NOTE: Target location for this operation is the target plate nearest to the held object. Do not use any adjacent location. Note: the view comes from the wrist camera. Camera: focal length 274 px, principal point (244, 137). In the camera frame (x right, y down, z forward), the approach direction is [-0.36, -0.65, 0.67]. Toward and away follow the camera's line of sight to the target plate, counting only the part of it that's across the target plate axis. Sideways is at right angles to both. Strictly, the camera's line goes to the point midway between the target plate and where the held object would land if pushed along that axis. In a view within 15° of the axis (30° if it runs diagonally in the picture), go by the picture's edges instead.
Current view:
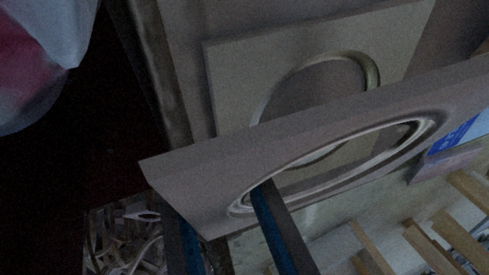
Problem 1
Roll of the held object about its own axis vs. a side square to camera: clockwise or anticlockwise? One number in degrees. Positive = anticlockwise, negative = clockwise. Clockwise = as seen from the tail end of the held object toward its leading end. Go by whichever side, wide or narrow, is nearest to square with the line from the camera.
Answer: -23

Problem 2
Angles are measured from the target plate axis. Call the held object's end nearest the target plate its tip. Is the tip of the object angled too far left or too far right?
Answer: Too far right

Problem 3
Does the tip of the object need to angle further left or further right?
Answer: Further left

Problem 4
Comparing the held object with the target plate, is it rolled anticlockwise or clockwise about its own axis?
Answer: anticlockwise

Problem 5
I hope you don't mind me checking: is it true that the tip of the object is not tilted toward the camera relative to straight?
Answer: No

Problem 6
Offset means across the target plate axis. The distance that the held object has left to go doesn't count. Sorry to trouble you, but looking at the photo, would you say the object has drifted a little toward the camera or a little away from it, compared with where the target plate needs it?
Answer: toward

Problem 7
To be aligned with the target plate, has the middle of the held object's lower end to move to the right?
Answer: yes

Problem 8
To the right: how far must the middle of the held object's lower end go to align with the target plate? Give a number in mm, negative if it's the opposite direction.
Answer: 13.3
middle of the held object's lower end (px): (322, 168)
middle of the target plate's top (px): (315, 119)
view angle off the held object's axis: 78 degrees
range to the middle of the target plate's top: 17.7 cm
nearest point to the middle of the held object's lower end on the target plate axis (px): (362, 172)
